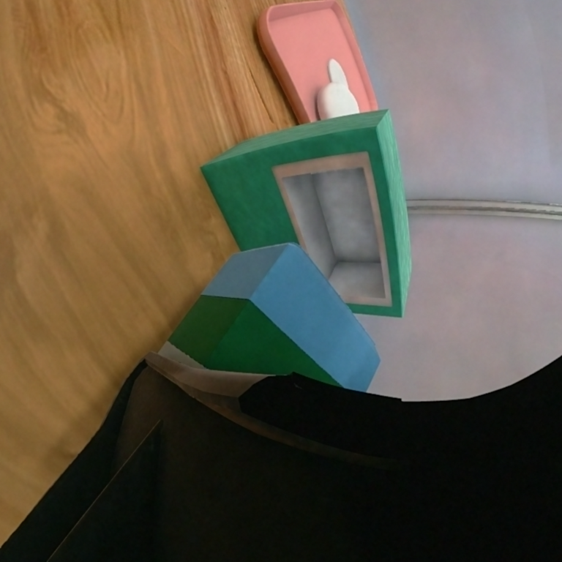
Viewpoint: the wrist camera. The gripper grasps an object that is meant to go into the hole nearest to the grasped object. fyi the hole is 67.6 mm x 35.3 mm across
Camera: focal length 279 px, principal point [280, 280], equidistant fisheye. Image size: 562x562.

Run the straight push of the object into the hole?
No. Swing the object's back end 4 degrees right and 13 degrees closer to the camera, pivoting on its leading end. Twist it 16 degrees clockwise, as seen from its back end. Shift the object 2.6 mm left and 3.2 mm closer to the camera. Then push it straight in.
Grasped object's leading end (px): [317, 300]
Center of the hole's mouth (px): [339, 242]
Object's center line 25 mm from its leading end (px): [284, 357]
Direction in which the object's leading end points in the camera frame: [0.51, -0.75, 0.41]
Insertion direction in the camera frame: [0.43, -0.67, 0.61]
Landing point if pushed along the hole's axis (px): [342, 249]
